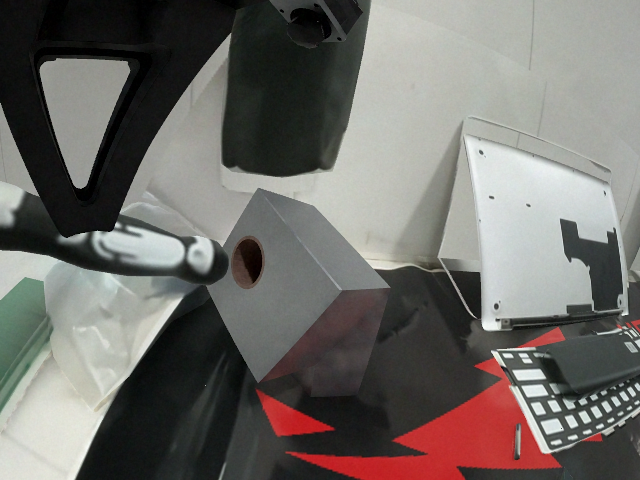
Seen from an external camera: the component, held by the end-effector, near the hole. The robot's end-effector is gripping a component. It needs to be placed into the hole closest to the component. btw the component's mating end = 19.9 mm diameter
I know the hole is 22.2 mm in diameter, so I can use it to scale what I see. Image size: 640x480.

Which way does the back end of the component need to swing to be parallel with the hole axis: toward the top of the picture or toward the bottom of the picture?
Down

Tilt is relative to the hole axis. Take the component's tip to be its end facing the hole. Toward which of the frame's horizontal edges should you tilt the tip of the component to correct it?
Toward the top edge

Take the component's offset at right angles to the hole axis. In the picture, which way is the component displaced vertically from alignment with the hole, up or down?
Down

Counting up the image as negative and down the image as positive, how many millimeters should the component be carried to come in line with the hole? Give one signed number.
-2 mm

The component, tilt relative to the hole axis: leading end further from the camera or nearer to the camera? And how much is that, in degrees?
Further, 3.2°
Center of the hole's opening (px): [246, 262]
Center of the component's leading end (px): [219, 264]
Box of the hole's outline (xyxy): [232, 238, 262, 285]
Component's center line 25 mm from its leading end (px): [170, 255]
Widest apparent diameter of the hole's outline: 47 px
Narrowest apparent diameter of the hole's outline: 29 px
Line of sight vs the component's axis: 53.3°
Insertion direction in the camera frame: [0.60, 0.12, 0.79]
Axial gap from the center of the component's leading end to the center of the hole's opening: 15 mm
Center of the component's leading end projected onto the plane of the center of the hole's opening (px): [245, 266]
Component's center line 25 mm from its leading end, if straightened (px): [168, 260]
